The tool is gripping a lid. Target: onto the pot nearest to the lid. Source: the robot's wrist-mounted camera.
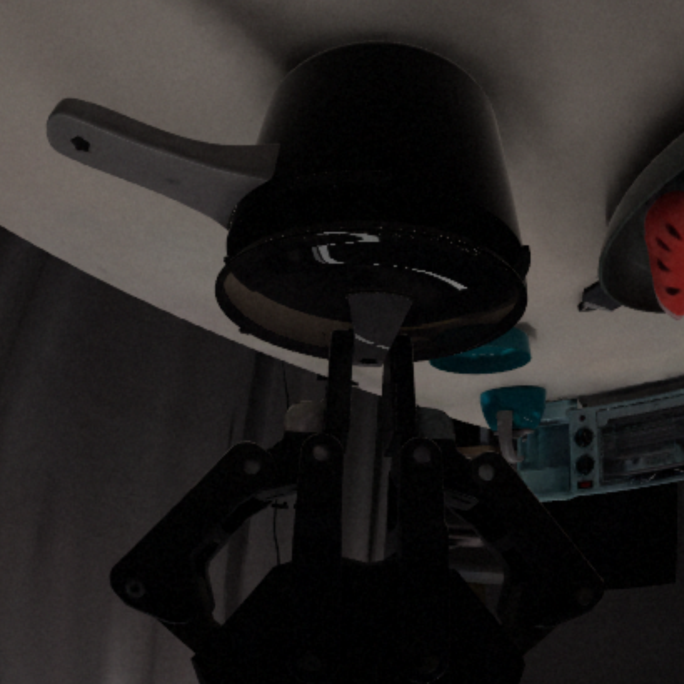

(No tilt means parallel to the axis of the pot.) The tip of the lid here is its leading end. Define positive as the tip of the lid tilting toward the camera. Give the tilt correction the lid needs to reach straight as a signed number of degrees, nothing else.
2.0
